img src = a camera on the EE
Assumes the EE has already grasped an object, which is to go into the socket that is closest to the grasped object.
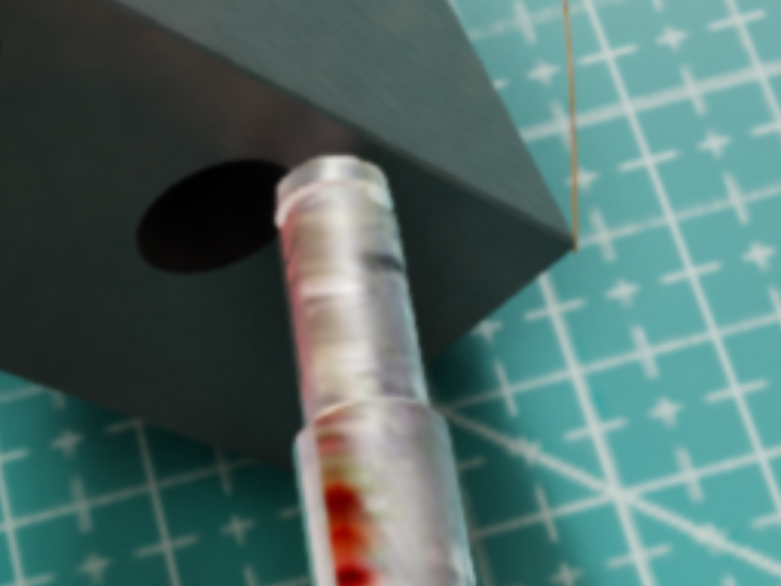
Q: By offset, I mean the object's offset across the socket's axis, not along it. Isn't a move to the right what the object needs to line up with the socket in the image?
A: No

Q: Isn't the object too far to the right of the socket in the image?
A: Yes

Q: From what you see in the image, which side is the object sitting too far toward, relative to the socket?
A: The right

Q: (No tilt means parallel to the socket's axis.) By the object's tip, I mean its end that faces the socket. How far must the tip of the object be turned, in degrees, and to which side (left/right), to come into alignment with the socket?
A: 13 degrees, left

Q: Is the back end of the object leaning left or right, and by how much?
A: Left, 13°
